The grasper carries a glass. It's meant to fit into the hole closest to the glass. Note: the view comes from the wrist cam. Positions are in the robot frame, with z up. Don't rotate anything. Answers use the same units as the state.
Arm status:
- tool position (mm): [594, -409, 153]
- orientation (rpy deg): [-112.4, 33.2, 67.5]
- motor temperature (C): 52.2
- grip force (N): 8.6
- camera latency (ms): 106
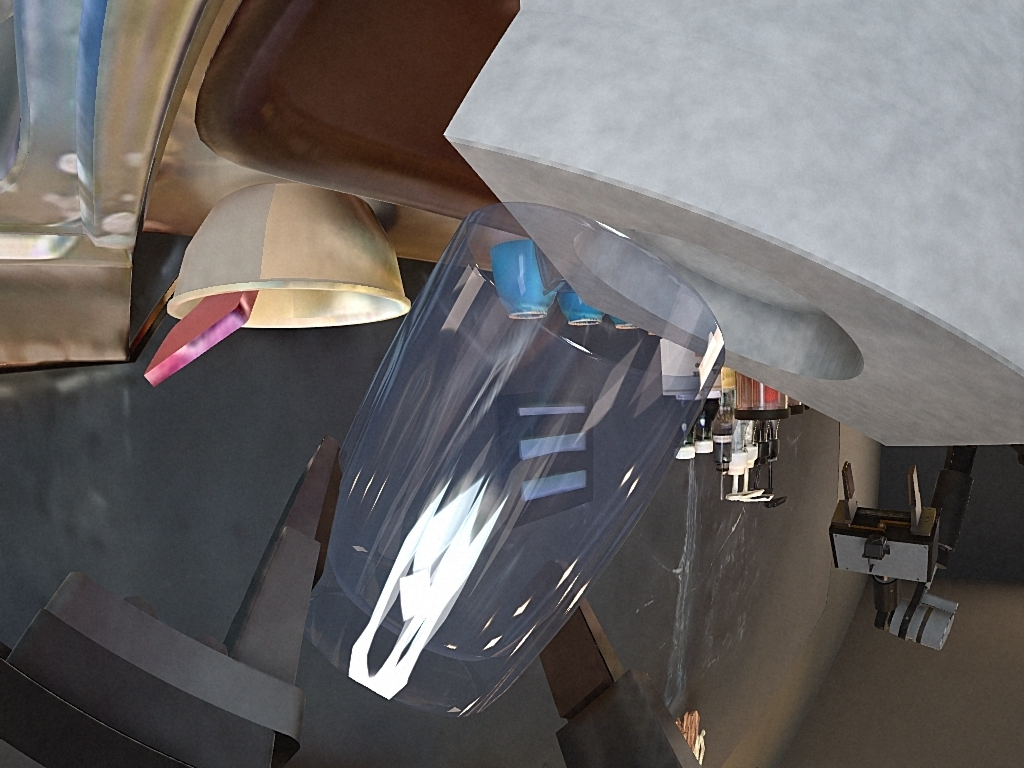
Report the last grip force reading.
8.6 N
